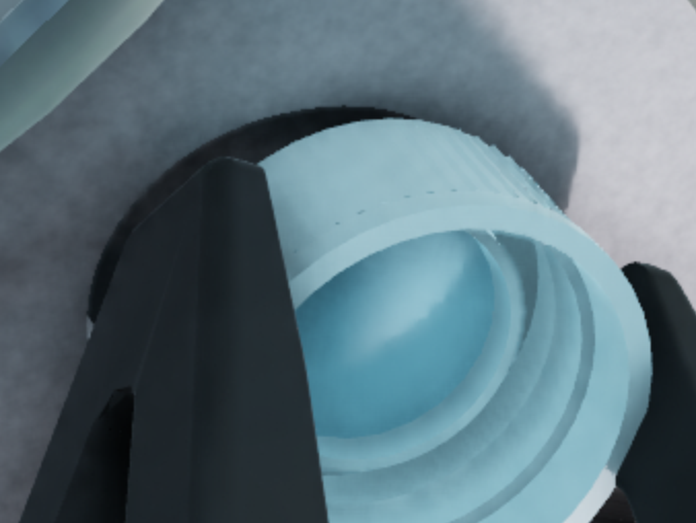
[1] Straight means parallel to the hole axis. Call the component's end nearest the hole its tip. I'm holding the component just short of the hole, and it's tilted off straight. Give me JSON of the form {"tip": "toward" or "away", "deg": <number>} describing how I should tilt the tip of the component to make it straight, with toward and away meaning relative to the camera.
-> {"tip": "toward", "deg": 5.8}
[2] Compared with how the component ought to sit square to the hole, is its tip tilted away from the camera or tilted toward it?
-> Away from the camera
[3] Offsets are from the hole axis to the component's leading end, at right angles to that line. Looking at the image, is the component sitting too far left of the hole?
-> No
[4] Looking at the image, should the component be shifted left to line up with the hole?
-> Yes
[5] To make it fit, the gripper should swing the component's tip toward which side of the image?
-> Right
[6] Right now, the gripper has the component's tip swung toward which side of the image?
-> Left
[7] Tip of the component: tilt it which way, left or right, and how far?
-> 4.4° to the right
